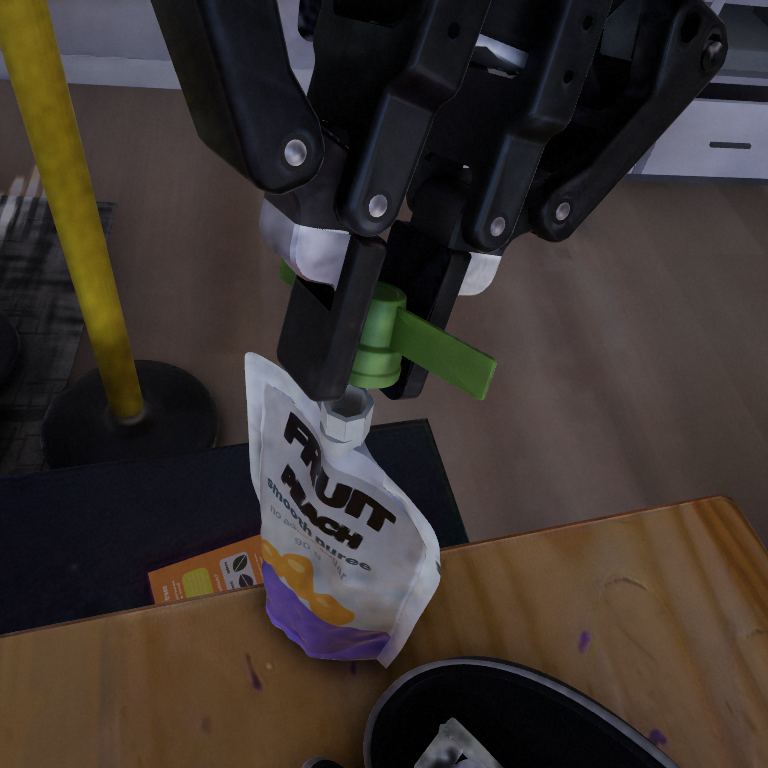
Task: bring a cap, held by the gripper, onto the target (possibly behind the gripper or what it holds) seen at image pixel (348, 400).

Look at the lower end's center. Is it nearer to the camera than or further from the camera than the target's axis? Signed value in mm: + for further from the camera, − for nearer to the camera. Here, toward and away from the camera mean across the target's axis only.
+2.3
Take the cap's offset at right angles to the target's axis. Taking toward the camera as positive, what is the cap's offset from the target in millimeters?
-2.3 mm
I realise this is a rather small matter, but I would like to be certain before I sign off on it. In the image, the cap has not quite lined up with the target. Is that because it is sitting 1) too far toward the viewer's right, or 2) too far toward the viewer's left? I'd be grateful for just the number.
1
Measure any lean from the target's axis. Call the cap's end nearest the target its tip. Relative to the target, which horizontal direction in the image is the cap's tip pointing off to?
Left
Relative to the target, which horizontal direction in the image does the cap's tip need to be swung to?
Right
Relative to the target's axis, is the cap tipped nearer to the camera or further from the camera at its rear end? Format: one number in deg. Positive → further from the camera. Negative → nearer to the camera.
+24.5
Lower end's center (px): (360,370)
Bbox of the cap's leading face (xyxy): [321, 352, 398, 389]
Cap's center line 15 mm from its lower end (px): (373,310)
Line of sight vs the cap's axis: 64.1°
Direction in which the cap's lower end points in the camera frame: [-0.21, 0.87, 0.45]
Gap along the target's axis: 9.2 mm
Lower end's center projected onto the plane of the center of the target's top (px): (356,394)
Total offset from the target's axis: 3.0 mm
